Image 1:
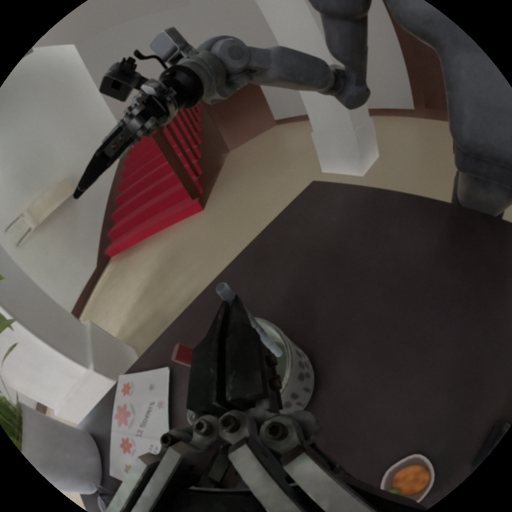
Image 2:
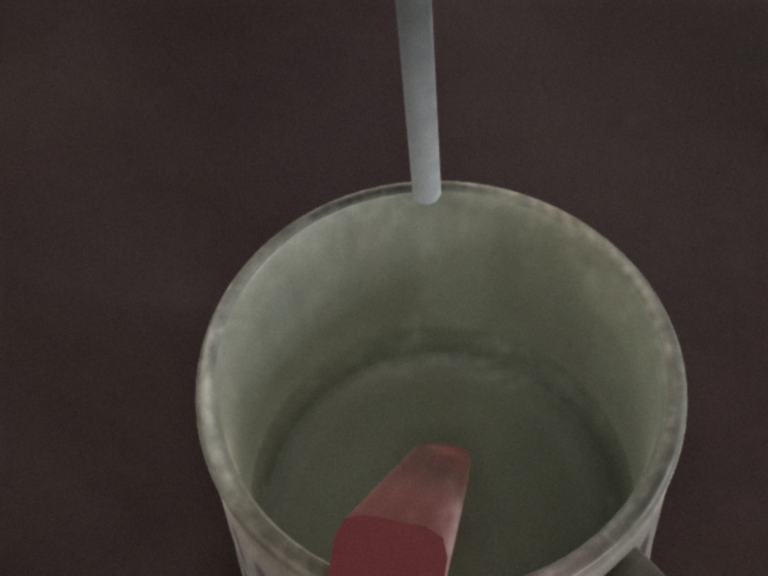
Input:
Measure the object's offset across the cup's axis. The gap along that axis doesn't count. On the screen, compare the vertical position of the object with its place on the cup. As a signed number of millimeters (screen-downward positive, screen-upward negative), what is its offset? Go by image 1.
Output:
-3.1 mm

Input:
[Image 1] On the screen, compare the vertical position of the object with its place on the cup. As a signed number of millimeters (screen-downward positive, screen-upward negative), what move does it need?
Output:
+3.1 mm

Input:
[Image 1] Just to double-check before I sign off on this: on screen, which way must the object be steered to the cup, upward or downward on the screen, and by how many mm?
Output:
Downward, 3.1 mm

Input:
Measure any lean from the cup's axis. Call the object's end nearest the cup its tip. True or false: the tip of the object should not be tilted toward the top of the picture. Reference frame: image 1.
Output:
False

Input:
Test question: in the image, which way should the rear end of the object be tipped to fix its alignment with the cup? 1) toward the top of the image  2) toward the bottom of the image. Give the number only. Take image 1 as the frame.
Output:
2

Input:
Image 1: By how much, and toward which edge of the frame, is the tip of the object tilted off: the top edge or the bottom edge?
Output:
2° toward the bottom edge

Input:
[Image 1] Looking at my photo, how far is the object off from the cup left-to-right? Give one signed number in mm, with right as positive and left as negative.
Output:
+39.3 mm
